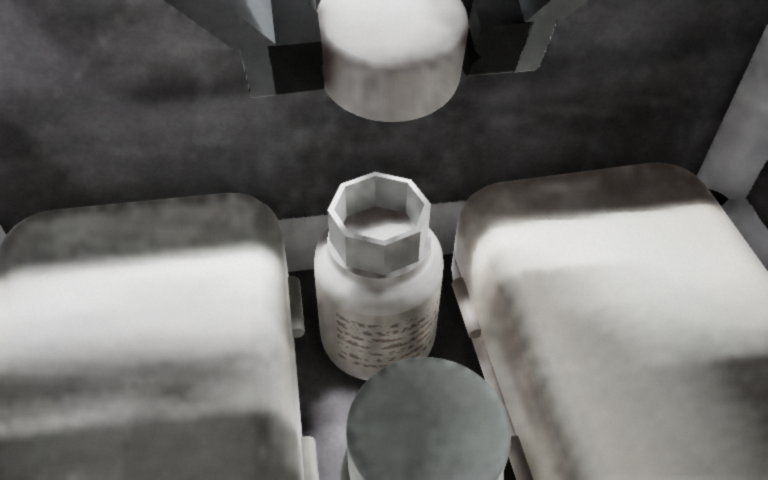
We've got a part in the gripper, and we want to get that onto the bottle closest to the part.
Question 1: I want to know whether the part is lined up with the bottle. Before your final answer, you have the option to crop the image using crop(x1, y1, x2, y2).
crop(140, 0, 520, 380)
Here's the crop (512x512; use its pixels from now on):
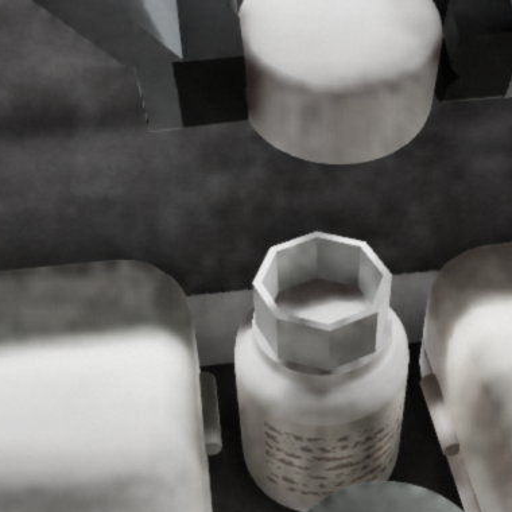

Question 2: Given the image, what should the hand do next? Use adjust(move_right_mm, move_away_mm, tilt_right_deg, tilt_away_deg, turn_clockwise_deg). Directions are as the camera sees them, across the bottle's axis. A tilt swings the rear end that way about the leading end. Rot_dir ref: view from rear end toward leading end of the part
adjust(-1.7, -7.6, -1, 9, 0)
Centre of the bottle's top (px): (322, 278)
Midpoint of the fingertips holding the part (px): (336, 82)
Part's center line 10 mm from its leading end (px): (338, 42)
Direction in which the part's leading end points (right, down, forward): [-0.03, 0.54, 0.84]
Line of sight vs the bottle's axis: 45 degrees
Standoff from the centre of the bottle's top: 33.0 mm
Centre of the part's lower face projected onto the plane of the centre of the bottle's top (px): (332, 248)
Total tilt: 10 degrees
